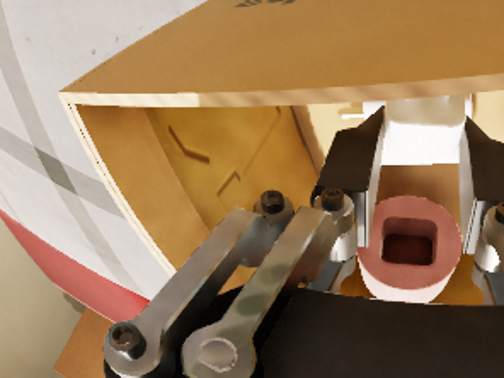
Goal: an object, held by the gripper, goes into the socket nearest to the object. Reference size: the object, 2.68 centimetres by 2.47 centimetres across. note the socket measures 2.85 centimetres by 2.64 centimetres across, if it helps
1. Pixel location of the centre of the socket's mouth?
(408, 240)

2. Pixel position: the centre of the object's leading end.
(422, 133)

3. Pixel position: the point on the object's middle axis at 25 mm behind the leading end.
(425, 98)

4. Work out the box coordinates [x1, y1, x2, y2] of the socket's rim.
[378, 215, 437, 266]

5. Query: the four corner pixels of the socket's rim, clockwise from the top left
(383, 215), (437, 220), (436, 266), (378, 261)

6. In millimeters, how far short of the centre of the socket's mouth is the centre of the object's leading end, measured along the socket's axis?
Hard to tell at this size: roughly 62 to 83 mm. A closer look would settle it.

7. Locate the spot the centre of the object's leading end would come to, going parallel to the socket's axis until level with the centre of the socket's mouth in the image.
(412, 207)

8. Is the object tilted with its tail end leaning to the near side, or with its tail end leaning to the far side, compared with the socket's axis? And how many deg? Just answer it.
Near side, 7°

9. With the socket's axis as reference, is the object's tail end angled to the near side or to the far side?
Near side

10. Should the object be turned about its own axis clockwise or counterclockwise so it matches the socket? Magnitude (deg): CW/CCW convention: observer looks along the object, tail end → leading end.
Clockwise, 1°

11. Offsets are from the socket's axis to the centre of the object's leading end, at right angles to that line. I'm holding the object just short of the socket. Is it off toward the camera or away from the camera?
It's off away from the camera.

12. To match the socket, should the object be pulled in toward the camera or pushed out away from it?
Pulled in

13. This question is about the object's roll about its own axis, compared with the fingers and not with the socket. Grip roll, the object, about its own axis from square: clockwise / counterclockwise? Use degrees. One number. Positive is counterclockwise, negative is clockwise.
1

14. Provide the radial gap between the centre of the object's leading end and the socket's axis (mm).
19.7 mm
